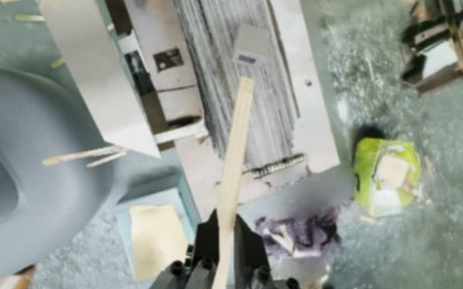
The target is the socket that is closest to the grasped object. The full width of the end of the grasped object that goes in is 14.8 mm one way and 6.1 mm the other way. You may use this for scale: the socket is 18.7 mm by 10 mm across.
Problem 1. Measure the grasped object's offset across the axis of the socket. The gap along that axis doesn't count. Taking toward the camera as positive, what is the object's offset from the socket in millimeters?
5 mm
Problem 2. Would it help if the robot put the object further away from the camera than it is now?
Yes
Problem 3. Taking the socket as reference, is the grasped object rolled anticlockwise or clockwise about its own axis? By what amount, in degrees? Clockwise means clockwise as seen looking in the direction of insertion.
Can't tell exactly from this view: probably between 24° clockwise and 6° anticlockwise. A closer look or another angle would help.
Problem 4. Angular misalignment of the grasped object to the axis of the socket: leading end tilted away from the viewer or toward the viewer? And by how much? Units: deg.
12° away
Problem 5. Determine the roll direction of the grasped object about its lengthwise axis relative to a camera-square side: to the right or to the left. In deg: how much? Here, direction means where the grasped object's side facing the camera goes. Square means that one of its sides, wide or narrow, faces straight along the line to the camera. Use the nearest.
Unclear from this view: somewhere between 13° left and 17° right. I'd look again from closer, or from another side.
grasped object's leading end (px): [246, 79]
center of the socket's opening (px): [246, 59]
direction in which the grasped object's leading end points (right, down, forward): [0.13, -0.85, 0.51]
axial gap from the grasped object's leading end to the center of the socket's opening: 27 mm
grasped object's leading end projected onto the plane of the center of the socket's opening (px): [250, 57]
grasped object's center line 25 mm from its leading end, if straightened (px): [243, 101]
